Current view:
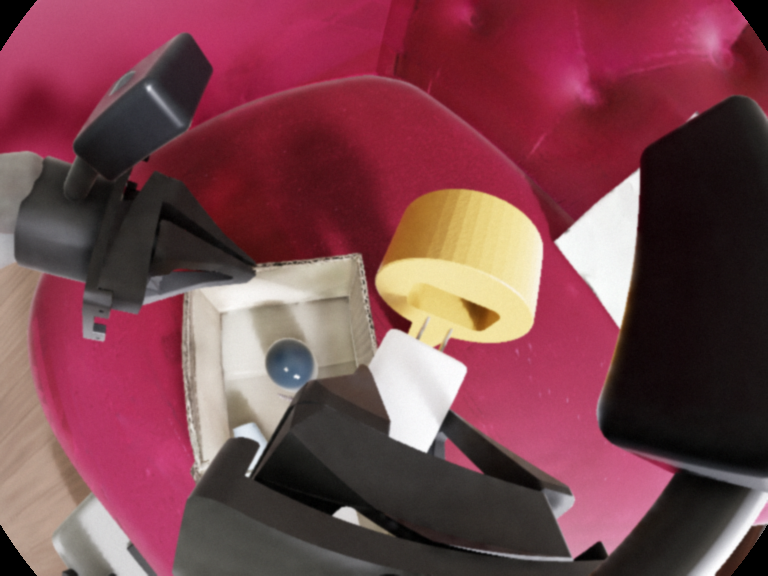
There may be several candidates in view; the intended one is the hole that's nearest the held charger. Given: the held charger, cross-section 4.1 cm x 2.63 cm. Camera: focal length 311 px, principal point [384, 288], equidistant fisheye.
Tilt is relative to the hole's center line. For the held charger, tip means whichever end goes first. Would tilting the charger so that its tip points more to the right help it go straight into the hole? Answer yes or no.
no
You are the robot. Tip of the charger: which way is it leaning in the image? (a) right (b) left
a
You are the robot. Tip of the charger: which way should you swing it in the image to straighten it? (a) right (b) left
b
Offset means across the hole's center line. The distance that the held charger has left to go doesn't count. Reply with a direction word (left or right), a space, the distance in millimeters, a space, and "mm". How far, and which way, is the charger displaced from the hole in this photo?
left 4 mm
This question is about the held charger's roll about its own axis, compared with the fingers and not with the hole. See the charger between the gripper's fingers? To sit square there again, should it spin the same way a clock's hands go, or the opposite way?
It should spin the same way as a clock's hands, by 12°.
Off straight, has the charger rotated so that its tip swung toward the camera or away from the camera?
Toward the camera
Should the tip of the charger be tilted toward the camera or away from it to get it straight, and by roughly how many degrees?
Away from the camera, 2°
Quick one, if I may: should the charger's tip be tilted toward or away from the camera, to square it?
Away
